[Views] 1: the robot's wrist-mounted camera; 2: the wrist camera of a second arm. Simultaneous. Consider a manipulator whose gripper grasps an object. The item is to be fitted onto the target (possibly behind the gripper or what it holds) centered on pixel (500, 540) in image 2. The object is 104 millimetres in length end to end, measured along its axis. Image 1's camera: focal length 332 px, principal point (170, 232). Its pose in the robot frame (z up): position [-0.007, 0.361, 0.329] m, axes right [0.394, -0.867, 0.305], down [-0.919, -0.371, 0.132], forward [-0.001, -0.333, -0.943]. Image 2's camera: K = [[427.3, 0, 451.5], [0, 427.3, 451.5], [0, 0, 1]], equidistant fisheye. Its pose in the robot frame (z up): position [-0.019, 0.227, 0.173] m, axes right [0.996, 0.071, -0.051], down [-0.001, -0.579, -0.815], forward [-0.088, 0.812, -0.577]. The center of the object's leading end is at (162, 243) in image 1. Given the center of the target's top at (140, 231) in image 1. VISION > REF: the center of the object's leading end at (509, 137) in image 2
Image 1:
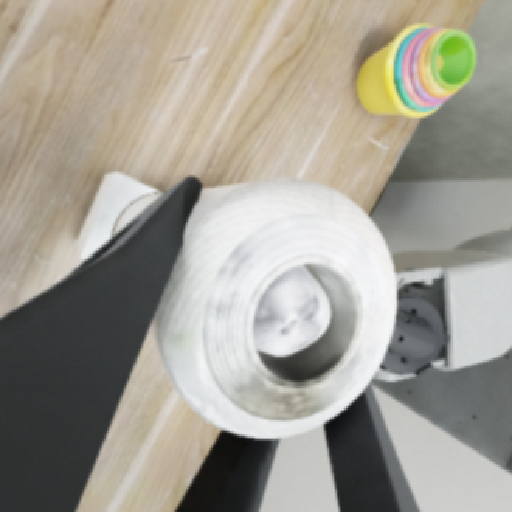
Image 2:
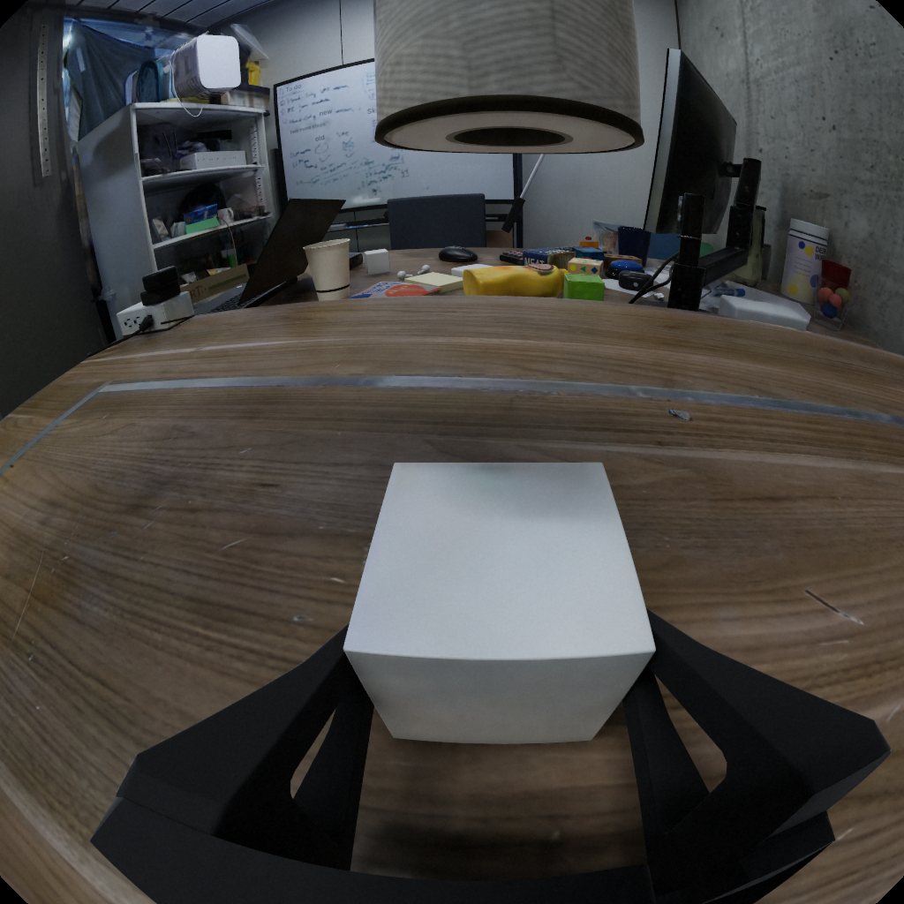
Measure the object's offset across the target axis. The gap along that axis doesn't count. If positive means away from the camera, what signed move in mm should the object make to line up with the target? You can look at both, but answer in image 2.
-11.2 mm

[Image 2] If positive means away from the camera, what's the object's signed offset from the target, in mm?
+11.2 mm

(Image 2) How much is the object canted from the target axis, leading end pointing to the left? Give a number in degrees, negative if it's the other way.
+1

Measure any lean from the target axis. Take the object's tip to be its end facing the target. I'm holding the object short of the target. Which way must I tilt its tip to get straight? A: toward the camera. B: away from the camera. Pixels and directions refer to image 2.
B
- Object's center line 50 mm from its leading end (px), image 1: (198, 263)
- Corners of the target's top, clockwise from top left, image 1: (116, 170), (196, 208), (162, 287), (79, 257)
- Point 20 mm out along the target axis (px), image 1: (146, 235)
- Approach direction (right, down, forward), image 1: [-0.31, -0.13, 0.94]
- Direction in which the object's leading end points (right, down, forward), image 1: [-0.26, -0.10, 0.96]
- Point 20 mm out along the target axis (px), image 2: (502, 478)
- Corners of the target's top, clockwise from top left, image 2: (393, 461), (603, 461), (658, 651), (340, 650)
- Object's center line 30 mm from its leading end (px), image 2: (503, 1)
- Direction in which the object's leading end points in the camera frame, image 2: [0.03, 0.85, 0.53]
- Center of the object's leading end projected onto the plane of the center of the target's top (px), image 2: (507, 510)
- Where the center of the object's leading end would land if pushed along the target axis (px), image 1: (127, 223)

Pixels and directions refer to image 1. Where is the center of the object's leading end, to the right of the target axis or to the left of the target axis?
Left

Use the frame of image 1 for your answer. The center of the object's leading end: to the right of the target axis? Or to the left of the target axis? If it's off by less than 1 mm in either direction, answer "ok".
Left
